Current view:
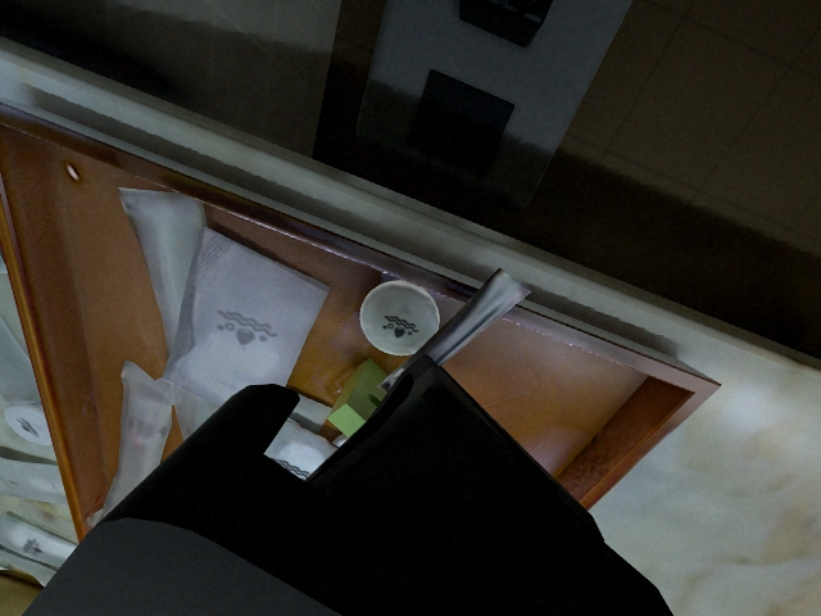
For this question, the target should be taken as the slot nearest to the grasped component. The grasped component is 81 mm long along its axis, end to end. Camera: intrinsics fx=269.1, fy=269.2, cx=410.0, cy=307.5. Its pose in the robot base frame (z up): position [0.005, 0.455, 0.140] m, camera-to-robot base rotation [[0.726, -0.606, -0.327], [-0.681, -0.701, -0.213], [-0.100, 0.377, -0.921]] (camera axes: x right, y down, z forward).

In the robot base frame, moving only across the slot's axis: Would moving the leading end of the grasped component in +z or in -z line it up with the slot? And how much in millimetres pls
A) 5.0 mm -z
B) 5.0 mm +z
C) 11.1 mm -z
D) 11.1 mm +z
A

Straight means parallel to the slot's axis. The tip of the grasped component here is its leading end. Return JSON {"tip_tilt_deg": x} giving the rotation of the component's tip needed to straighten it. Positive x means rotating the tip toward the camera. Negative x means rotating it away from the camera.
{"tip_tilt_deg": 2}

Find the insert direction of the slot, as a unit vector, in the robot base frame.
[-1.00, 0.00, 0.00]

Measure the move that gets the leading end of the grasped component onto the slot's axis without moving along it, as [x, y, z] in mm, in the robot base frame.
[0.0, -1.5, -5.0]

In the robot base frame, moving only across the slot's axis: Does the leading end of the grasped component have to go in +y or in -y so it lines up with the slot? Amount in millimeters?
1.5 mm -y

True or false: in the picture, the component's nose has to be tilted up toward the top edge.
True

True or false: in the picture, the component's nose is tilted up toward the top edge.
False

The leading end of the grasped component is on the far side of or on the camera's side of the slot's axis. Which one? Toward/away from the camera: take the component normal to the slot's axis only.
camera's side

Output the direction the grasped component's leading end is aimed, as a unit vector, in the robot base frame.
[-0.99, -0.11, 0.01]

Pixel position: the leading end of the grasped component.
[389, 395]

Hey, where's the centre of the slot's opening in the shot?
[377, 402]

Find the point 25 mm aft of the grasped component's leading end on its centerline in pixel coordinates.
[423, 365]

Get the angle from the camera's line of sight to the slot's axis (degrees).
54

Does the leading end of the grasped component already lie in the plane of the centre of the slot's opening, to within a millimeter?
no

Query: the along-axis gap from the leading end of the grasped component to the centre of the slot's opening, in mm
12.2

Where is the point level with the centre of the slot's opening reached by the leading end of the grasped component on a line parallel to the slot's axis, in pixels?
[373, 407]

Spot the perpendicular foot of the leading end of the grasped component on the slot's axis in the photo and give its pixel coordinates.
[393, 391]
